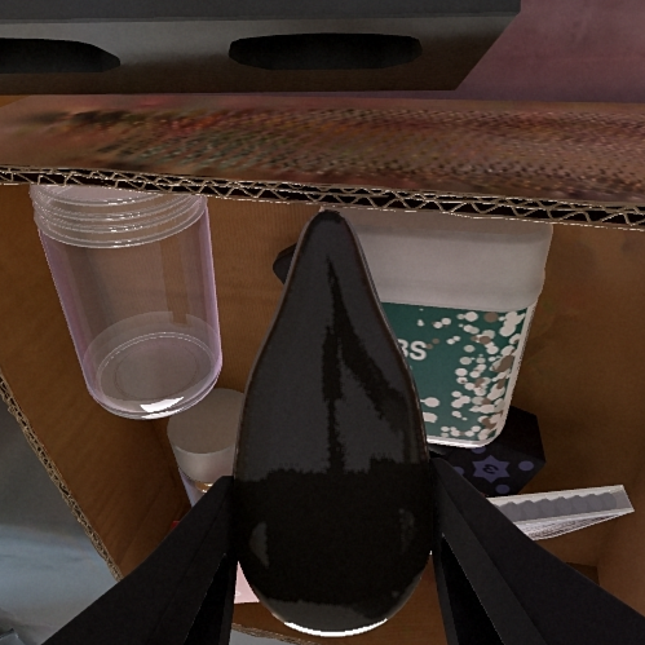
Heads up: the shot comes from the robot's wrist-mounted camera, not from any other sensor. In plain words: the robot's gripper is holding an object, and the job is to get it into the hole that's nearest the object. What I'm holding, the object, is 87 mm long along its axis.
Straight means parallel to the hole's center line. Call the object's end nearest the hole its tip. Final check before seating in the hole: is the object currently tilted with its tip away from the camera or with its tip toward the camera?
It is tilted with its tip 11° away from the camera.
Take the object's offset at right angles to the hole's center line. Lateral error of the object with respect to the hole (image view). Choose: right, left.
Right
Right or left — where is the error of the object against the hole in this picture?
Right
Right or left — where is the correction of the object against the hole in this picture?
Left
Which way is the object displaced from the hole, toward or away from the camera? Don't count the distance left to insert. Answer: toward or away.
toward
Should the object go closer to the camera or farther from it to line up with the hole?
Farther
